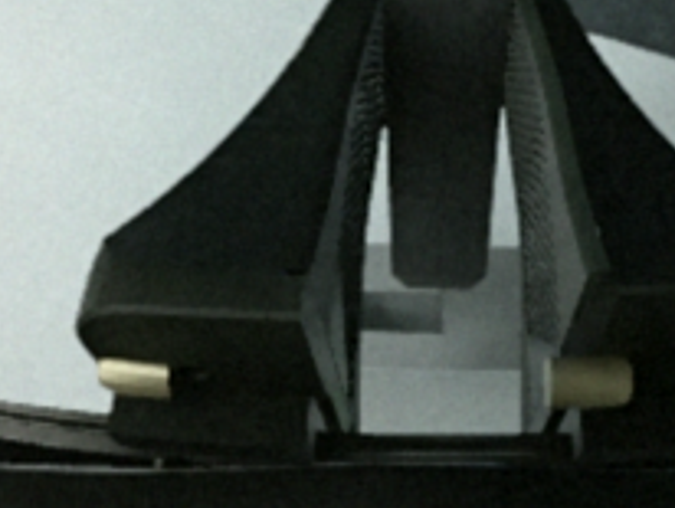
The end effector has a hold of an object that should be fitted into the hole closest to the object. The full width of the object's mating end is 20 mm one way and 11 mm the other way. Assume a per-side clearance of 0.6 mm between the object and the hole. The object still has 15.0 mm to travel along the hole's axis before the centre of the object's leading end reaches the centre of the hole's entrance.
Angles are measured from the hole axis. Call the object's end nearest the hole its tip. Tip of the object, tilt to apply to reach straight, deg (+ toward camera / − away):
-4°
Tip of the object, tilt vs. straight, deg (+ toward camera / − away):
4°
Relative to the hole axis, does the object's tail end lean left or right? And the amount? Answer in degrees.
left, 1°
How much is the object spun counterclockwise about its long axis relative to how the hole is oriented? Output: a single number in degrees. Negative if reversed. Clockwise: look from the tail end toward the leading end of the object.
0
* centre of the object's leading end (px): (438, 281)
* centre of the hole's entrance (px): (401, 311)
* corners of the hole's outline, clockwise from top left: (359, 290), (446, 292), (446, 334), (355, 331)
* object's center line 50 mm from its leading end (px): (443, 92)
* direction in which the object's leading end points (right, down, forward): [-0.04, 0.75, 0.66]
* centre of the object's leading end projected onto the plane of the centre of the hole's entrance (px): (436, 320)
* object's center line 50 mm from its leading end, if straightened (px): (448, 103)
